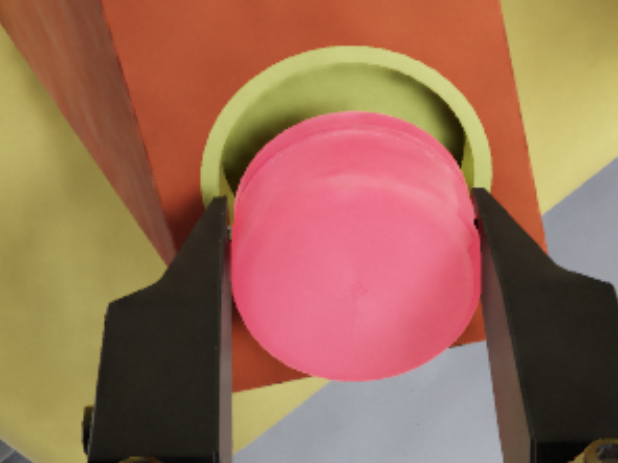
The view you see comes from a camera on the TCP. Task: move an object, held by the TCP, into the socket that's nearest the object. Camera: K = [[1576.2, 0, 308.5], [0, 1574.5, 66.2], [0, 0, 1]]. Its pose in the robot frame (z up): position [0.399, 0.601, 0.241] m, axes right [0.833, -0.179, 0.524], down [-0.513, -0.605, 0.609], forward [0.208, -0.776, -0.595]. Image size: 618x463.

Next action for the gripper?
Tilt the object's rear end 4° to the near side, pivoting on its leading end. Shift the object 2.2 mm to the near side. Then guide it straight in.
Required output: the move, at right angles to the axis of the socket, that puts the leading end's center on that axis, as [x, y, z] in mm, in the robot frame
[0.5, 2.0, -0.9]
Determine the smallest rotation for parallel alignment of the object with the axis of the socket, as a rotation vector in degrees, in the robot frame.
[-3, 1, -2]
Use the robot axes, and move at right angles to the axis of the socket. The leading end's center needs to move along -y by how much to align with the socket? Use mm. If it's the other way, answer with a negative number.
-2.0
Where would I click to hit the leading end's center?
[351, 212]
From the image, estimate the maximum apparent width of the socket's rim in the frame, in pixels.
257 px
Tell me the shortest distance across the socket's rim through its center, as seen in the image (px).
226 px
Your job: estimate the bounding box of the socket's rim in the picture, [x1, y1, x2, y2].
[218, 62, 474, 290]
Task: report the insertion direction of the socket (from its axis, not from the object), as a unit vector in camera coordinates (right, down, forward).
[-0.03, -0.40, 0.92]
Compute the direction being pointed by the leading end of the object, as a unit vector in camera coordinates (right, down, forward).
[-0.03, -0.46, 0.89]
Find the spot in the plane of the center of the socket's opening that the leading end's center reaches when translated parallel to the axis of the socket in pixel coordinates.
[349, 193]
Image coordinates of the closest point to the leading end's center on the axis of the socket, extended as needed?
[348, 198]
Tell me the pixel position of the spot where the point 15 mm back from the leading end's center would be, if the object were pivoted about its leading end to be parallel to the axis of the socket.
[358, 269]
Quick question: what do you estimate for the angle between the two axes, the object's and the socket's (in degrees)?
4°
